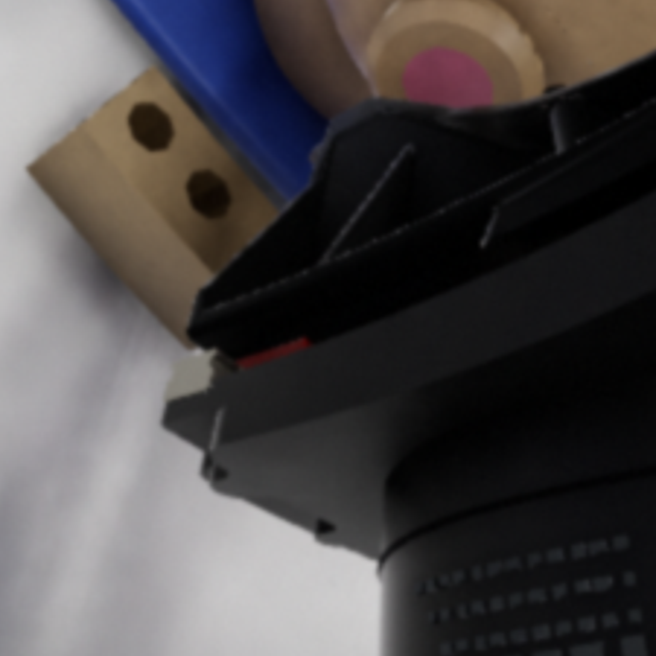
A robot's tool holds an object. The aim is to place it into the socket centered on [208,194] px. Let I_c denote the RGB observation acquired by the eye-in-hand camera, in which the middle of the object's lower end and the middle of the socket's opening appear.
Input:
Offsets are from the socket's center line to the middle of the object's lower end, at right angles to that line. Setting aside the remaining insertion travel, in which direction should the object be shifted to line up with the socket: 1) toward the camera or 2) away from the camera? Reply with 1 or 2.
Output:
1
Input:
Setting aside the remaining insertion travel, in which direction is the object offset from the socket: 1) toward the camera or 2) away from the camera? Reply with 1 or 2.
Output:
2
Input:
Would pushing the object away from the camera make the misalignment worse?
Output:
Yes
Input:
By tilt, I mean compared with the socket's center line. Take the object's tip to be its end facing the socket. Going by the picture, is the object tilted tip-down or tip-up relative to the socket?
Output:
tip-up
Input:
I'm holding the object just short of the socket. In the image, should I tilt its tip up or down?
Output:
Down
